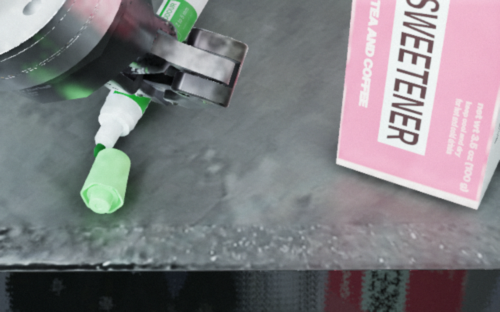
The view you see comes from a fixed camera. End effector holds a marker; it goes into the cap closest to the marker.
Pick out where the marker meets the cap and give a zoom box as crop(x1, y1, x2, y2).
crop(30, 80, 150, 200)
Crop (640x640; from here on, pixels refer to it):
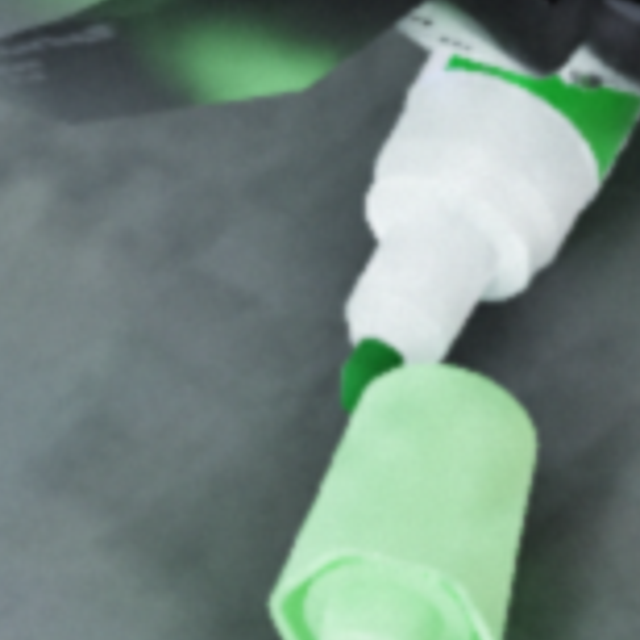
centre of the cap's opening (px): (446, 429)
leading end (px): (350, 408)
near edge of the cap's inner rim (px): (464, 374)
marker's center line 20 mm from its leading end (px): (452, 231)
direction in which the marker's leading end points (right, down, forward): [-0.38, 0.74, -0.56]
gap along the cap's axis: 0.42 cm
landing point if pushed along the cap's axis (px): (338, 444)
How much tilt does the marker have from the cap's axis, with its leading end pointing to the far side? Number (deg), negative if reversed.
+11
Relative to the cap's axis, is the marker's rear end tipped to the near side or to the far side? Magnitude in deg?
near side, 11°
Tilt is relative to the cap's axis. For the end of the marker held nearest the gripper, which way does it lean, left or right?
right
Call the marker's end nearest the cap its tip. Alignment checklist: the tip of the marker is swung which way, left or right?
left
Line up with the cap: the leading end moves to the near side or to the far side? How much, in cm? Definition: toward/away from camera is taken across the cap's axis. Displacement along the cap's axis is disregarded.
near side, 0.57 cm
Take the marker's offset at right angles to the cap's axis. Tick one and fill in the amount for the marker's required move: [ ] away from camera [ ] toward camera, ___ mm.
Toward camera, 5.7 mm
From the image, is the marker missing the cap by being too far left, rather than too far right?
Yes
